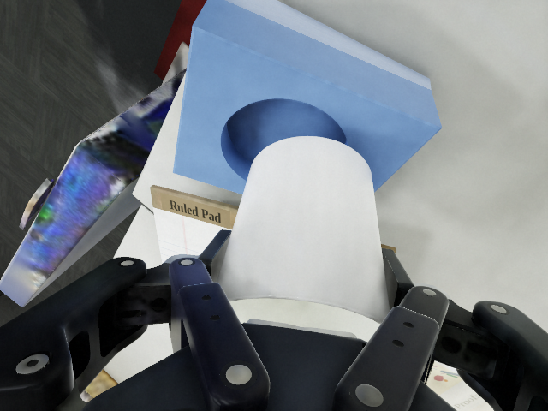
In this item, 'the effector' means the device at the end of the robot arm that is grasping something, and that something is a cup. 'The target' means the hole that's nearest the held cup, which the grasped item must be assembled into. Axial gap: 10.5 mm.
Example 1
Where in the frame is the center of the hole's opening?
[283, 153]
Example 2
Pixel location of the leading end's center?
[309, 181]
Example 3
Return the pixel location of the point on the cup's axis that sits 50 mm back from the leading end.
[302, 264]
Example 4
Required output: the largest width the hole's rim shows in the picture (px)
128 px
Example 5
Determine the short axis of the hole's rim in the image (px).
93 px
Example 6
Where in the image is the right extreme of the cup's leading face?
[370, 187]
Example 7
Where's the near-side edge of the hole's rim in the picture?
[286, 98]
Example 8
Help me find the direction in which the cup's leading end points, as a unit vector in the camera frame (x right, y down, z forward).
[0.13, -0.80, 0.59]
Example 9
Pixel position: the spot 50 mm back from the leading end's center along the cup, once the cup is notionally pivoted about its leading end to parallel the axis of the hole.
[303, 264]
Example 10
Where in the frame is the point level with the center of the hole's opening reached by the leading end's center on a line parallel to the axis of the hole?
[310, 167]
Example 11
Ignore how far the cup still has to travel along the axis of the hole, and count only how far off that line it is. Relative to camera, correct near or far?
Near
